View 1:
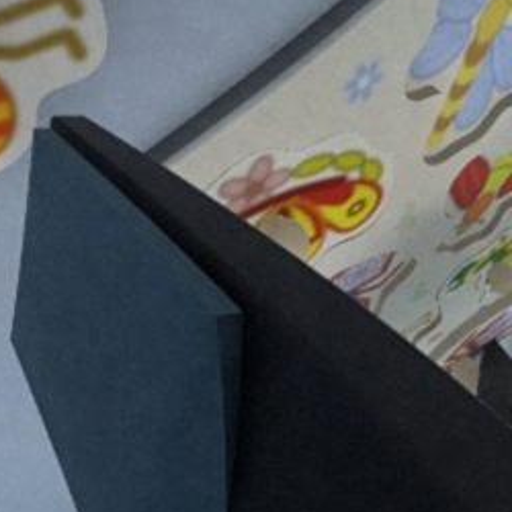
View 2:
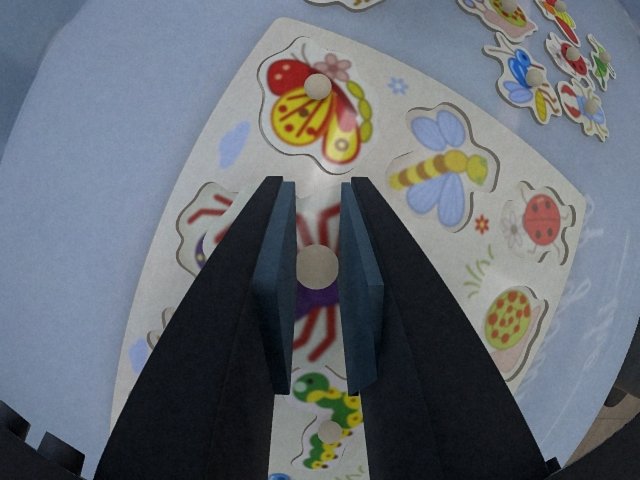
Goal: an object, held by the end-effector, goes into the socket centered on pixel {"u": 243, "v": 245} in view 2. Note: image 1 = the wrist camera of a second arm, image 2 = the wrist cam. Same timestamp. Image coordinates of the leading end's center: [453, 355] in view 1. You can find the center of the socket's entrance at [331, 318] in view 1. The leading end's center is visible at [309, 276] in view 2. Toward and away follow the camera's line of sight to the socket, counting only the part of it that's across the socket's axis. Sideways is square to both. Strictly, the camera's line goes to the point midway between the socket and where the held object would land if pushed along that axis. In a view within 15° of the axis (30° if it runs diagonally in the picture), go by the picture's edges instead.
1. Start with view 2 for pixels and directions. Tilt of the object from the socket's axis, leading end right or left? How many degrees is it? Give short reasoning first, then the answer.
Leading end at [309, 276]
10 mm back along its center line: [308, 281]
If it were straight, that would be at [308, 281]
The difference has a component of 0.5 px left
At about 3.69 px/mm, that's 0.5 / 3.69 = 0.1 mm
Its tail end leans asin(0.1 / 10) = 1° that way, so its leading end points right
So: right, 1°
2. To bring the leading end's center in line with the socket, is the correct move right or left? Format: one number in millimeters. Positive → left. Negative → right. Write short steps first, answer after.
Leading end at [309, 276], socket at [243, 245]
Gap along the axis ≈ 35.3 mm
Pushed straight in, it lands at [309, 263]
Its miss has a component of 66.5 px right
Scale that way ≈ 2.29 px/mm
Offset = 66.5 / 2.29 = 29.0 mm
So: 29.0
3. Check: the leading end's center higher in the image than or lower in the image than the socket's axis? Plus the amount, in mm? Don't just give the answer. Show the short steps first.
Leading end at [309, 276], socket at [243, 245]
Gap along the axis ≈ 35.3 mm
Pushed straight in, it lands at [309, 263]
Its miss has a component of 18.7 px down in the image
Scale that way ≈ 2.31 px/mm
Offset = 18.7 / 2.31 = 8.1 mm
So: lower, 8.1 mm
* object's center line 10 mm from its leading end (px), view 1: [467, 384]
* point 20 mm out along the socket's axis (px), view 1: [355, 369]
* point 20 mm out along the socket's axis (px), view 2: [230, 247]
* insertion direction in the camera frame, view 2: [-0.03, -0.02, 1.00]
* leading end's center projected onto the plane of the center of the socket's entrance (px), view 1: [402, 263]
